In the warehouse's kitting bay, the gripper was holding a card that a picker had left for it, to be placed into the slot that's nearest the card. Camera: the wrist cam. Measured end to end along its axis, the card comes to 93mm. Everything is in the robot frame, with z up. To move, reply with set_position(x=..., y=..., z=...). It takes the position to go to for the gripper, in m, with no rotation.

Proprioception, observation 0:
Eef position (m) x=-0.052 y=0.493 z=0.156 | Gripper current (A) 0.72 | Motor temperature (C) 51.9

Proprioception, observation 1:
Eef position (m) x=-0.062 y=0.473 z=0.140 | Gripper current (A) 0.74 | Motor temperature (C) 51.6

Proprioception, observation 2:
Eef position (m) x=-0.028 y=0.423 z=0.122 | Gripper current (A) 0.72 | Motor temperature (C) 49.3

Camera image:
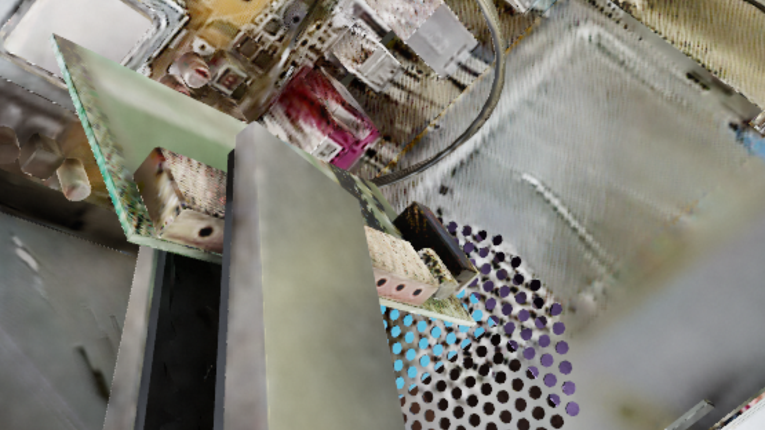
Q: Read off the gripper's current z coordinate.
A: 0.122

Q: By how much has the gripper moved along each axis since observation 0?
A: x=0.024 y=-0.070 z=-0.034

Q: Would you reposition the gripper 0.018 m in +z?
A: set_position(x=-0.028, y=0.423, z=0.140)

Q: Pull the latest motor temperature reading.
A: 49.3 C
